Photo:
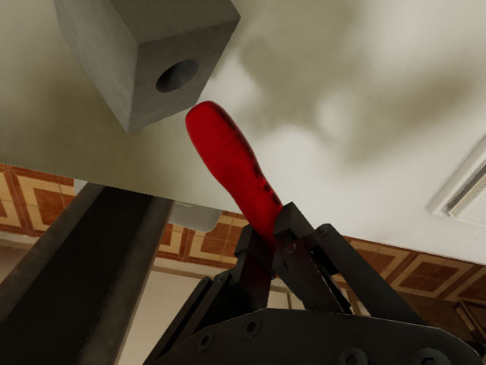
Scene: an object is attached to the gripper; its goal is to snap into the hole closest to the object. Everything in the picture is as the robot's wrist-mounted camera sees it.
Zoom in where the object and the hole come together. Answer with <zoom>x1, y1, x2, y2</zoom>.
<zoom>110, 30, 370, 290</zoom>
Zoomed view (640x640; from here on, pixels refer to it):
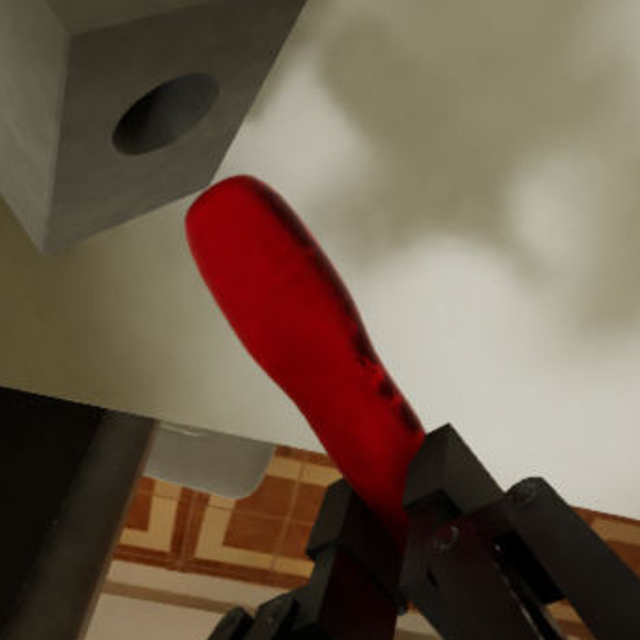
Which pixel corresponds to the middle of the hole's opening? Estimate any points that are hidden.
[167, 116]
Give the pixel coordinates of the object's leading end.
[213, 190]
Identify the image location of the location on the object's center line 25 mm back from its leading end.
[298, 319]
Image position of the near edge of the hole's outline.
[150, 90]
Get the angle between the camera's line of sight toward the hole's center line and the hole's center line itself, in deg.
66
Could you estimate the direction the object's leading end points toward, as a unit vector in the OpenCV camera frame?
[-0.55, -0.84, -0.05]
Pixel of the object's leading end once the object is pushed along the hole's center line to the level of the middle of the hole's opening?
[161, 110]
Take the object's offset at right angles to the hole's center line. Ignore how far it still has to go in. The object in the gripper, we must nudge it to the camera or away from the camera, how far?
Away from the camera, 3 mm.
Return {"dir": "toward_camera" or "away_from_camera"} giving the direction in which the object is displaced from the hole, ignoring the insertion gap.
{"dir": "toward_camera"}
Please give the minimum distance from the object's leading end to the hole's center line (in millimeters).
3
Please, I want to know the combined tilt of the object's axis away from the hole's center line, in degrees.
1
